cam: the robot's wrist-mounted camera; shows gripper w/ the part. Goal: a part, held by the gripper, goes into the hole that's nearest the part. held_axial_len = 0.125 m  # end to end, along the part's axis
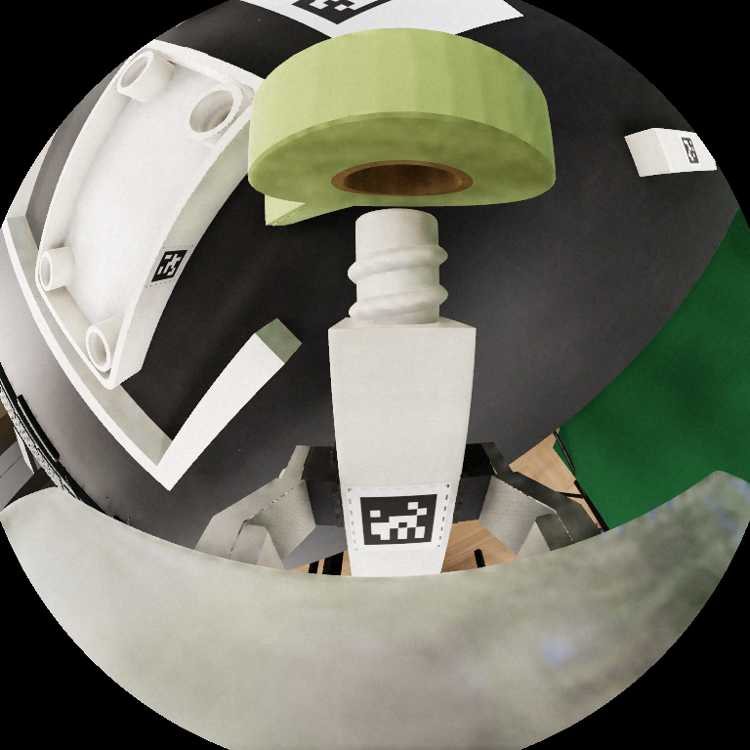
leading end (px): x=396, y=219
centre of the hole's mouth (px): x=402, y=182
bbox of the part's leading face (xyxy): [355, 207, 437, 228]
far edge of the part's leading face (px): x=397, y=228
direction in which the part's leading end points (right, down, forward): [-0.02, -0.96, -0.28]
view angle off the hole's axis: 75 degrees
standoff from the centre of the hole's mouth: 1.0 cm
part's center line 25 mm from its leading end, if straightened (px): x=397, y=315
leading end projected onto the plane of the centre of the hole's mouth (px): x=395, y=182
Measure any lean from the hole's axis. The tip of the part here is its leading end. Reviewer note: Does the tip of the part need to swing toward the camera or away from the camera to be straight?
The tip needs to swing 8° toward the camera.
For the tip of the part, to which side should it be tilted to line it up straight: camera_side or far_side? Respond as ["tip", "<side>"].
["tip", "camera_side"]
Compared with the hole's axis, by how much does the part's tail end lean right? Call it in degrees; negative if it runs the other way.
1
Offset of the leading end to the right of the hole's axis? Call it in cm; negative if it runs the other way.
-0.2
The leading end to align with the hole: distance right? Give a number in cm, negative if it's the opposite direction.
0.2
